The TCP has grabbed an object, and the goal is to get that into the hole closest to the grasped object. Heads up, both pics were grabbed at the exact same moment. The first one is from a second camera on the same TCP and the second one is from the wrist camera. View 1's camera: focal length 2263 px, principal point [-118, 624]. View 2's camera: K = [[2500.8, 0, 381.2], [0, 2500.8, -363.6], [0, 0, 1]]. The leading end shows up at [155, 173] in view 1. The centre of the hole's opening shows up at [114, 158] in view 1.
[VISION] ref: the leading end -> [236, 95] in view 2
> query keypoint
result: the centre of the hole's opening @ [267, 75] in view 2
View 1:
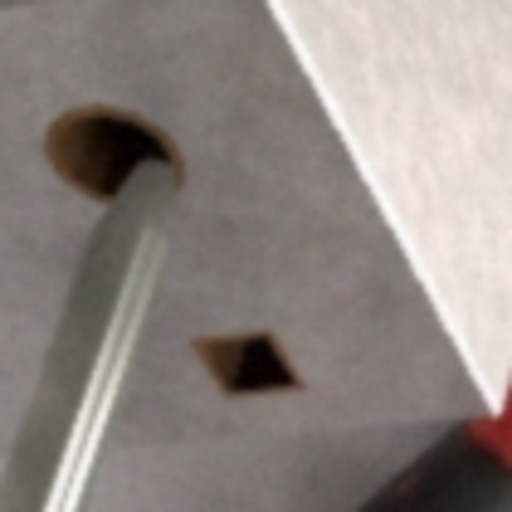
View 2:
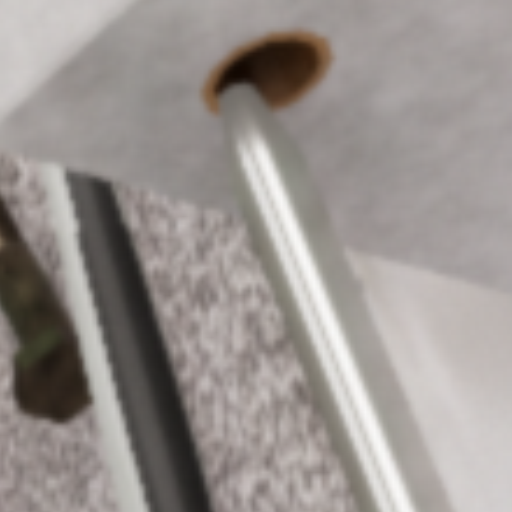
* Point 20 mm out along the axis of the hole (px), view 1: [13, 417]
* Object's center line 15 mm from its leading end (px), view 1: [86, 371]
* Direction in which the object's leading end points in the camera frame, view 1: [0.31, -0.83, 0.46]
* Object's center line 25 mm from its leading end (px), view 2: [380, 447]
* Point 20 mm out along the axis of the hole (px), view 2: [381, 343]
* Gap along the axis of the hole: 2.4 mm
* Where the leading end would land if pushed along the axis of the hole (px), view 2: [224, 65]
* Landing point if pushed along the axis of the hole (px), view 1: [166, 143]

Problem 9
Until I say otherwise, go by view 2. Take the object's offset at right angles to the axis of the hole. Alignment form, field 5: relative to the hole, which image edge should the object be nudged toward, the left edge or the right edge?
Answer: Right edge

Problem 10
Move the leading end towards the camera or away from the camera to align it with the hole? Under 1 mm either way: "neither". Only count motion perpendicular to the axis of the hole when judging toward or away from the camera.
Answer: Away

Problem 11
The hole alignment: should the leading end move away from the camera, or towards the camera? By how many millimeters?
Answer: Away, 3.1 mm

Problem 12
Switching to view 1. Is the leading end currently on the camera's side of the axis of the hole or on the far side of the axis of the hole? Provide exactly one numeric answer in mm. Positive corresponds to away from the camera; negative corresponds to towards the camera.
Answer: -2.8
